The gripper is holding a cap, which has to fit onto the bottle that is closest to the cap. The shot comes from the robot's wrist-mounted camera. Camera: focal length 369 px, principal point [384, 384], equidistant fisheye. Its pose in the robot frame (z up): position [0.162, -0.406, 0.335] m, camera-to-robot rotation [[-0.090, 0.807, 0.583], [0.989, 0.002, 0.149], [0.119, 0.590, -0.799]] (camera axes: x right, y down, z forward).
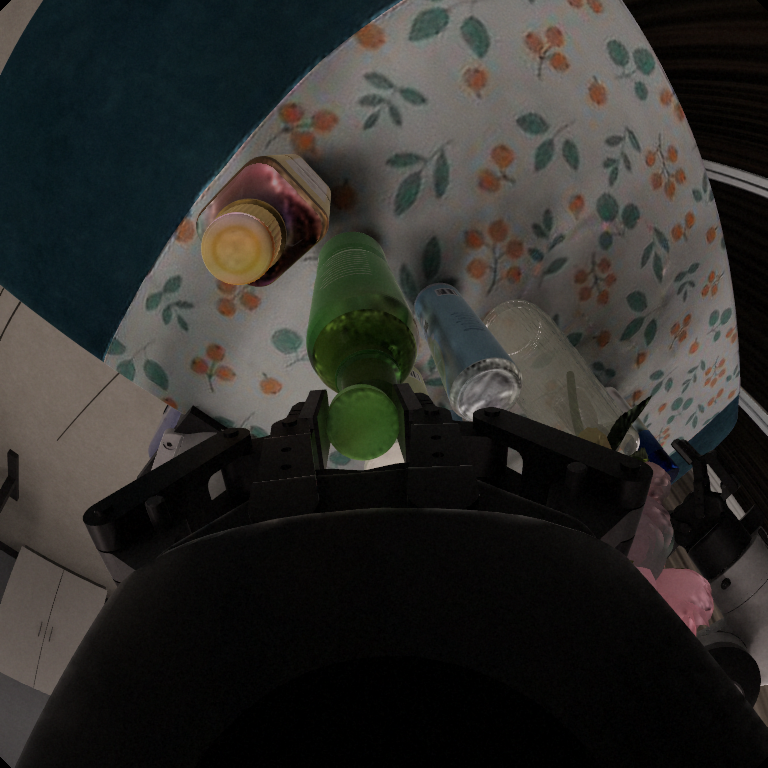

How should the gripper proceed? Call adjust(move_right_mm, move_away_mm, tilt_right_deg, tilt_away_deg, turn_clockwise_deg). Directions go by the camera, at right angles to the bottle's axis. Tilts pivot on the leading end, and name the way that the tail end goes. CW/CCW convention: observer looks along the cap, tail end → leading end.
adjust(5.4, -0.8, -2, 33, 0)

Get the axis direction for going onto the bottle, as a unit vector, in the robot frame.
[0.00, 0.00, -1.00]

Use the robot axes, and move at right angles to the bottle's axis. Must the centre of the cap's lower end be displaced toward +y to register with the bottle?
Yes

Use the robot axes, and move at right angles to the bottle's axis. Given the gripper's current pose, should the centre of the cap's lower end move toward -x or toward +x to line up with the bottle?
-x

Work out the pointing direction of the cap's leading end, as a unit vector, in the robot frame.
[0.54, 0.06, -0.84]

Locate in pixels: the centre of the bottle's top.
[372, 403]

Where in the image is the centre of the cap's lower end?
[361, 418]

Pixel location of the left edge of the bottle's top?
[342, 406]

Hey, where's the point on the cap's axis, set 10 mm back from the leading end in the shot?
[362, 421]

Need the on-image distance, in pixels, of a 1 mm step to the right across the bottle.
2.2

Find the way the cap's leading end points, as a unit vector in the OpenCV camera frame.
[-0.09, -0.06, 0.99]

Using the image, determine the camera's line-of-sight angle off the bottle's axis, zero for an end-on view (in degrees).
40

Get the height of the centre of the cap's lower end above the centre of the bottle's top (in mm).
8

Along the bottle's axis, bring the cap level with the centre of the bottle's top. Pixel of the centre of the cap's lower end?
[360, 405]

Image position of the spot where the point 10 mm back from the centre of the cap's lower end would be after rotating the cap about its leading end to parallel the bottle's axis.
[363, 434]
